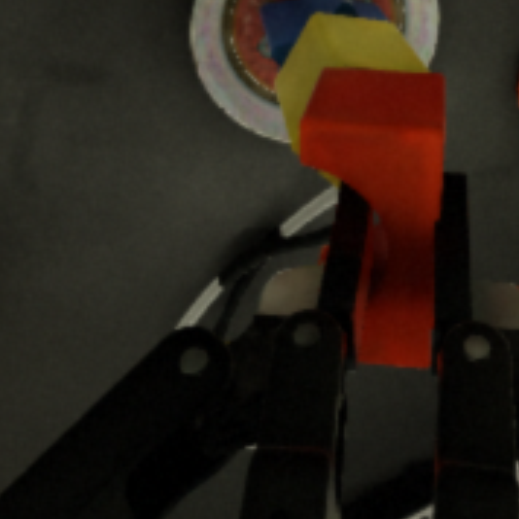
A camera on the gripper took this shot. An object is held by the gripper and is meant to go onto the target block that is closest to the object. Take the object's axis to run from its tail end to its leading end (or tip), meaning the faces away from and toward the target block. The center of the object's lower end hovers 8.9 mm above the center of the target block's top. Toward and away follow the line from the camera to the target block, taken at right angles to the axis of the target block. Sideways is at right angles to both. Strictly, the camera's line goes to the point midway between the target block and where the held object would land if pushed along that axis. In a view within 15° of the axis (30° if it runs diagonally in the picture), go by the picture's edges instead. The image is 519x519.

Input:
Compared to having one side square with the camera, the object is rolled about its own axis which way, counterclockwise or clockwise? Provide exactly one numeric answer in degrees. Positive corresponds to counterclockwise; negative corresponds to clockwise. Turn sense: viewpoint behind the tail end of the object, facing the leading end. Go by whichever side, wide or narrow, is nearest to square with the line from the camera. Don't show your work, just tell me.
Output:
+7
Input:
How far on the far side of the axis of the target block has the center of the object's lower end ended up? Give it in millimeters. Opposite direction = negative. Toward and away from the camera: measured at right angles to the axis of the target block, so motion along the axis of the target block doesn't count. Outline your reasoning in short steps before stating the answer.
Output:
Leading end at x=379, y=180, target block at x=372, y=132
Gap along the axis ≈ 8.9 mm
Pushed straight on, it lands at x=371, y=162
Its miss has a component of 25.9 px away from the camera
Scale that way ≈ 3.27 px/mm
Offset = 25.9 / 3.27 = 7.9 mm
=> +7.9
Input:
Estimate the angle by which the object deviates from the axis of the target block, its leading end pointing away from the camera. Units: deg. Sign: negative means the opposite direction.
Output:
+10
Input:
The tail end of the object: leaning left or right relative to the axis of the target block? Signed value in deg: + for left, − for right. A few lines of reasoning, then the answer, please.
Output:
Leading end at x=379, y=180
20 mm back along its center line: x=372, y=227
If it were straight, that would be at x=402, y=228
The difference has a component of 26.5 px left
At about 4.48 px/mm, that's 26.5 / 4.48 = 5.9 mm
Its tail end leans asin(5.9 / 20) = 17° that way, so its leading end points right
=> +17
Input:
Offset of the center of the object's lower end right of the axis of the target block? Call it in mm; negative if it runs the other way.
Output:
-3.6
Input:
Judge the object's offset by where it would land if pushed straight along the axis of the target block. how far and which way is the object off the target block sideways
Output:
3.6 mm left
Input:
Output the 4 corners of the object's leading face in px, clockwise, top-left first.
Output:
x=321, y=65, x=445, y=71, x=433, y=284, x=322, y=276
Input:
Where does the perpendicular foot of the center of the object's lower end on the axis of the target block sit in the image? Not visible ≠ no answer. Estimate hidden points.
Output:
x=381, y=149
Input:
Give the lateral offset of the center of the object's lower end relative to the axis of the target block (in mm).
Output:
8.7 mm
